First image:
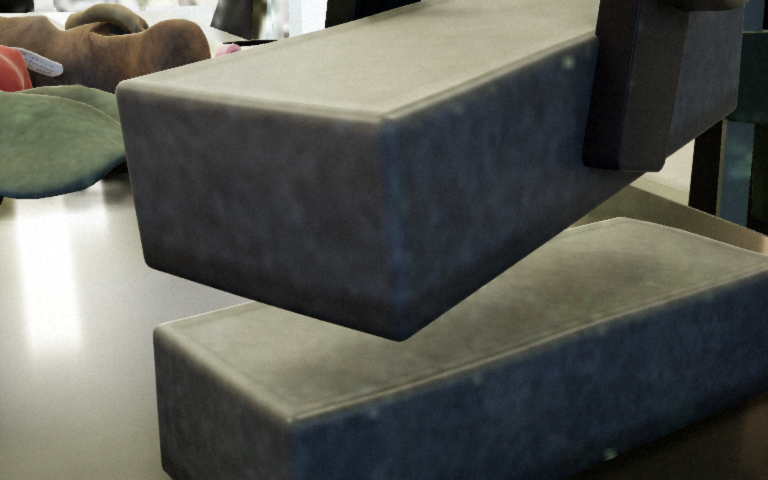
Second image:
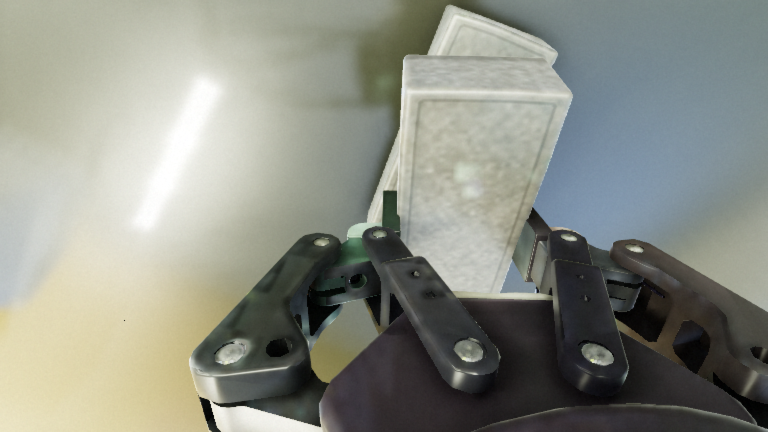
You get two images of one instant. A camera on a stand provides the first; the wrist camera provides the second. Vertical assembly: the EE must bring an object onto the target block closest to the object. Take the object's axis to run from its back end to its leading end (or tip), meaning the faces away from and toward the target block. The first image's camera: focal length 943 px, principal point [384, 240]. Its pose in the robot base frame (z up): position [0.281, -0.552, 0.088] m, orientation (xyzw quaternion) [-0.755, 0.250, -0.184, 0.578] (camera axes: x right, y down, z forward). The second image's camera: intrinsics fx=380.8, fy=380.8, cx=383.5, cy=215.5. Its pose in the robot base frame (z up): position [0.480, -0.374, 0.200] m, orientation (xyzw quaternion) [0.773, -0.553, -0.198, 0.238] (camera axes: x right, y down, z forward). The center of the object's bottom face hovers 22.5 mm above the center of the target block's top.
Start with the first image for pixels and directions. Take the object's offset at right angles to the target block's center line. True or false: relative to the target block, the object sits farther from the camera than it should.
False
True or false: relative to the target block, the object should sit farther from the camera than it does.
True
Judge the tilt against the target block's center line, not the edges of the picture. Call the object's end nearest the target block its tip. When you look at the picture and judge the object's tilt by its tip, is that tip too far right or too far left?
The tip is too far right.
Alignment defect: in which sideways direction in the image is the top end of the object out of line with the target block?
Left
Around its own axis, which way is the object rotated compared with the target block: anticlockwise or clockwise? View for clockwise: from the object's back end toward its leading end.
Anticlockwise
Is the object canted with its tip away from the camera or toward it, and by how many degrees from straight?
Tip away from the camera, 7°
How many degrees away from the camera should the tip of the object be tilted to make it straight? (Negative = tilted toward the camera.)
-7°
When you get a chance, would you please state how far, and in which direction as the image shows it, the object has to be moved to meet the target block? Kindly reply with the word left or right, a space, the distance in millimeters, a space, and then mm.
right 2 mm
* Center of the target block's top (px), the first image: [503, 287]
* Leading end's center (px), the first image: [494, 178]
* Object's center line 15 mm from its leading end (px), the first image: [492, 98]
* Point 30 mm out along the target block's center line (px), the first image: [506, 134]
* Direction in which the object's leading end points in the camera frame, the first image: [0.06, 0.93, 0.37]
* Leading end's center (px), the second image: [449, 194]
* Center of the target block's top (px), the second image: [446, 162]
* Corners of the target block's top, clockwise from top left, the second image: [452, 9], [563, 52], [442, 263], [363, 241]
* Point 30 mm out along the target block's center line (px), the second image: [452, 195]
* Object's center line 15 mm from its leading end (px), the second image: [453, 217]
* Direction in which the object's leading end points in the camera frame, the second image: [0.02, -0.68, 0.73]
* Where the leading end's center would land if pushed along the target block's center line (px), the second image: [445, 170]
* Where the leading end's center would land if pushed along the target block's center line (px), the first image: [491, 293]
